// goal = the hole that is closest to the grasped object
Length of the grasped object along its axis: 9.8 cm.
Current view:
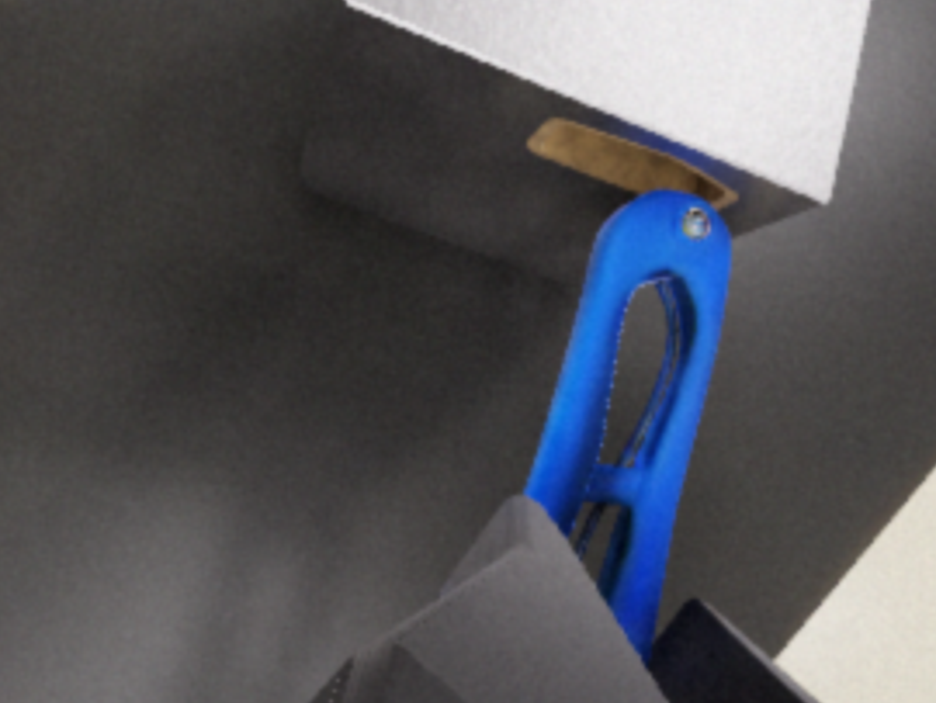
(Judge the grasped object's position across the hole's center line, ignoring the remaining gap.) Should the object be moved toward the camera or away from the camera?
toward the camera
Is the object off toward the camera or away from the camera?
away from the camera
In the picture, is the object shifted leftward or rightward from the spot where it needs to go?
It's shifted rightward.
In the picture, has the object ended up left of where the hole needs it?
No
